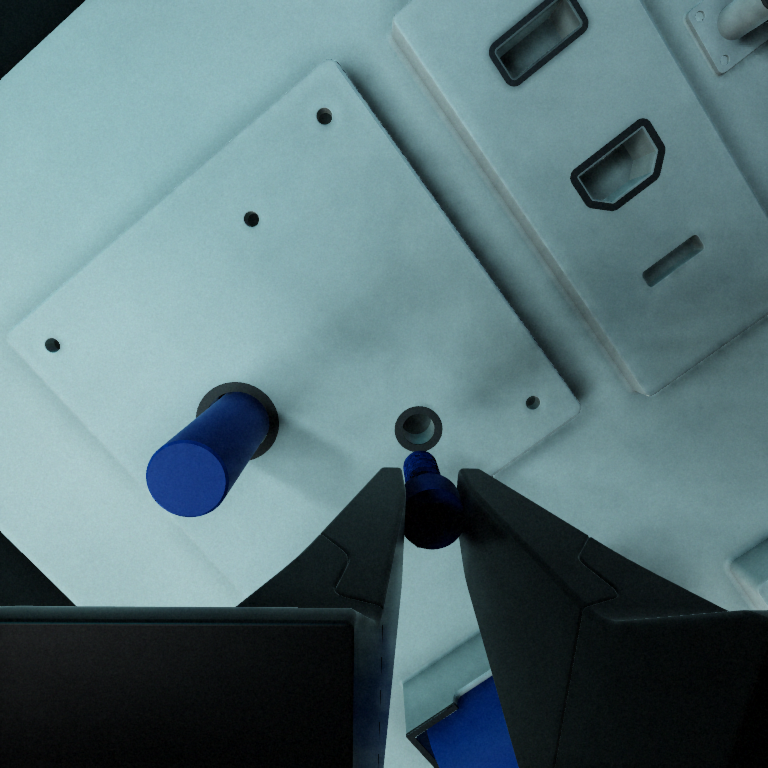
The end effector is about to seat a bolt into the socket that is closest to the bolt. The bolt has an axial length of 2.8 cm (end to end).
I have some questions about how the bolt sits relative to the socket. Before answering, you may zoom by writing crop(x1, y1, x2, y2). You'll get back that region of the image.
crop(330, 400, 500, 570)
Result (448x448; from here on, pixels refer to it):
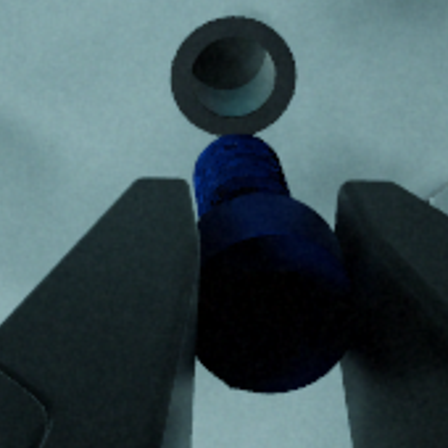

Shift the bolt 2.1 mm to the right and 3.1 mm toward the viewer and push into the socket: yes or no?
Yes. It's already straight, so go ahead.
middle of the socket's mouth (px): (233,77)
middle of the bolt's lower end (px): (236,172)
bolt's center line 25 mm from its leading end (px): (266,295)
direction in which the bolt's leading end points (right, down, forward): [-0.02, -0.21, 0.98]
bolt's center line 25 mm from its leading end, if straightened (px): (266,294)
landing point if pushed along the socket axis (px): (221,110)
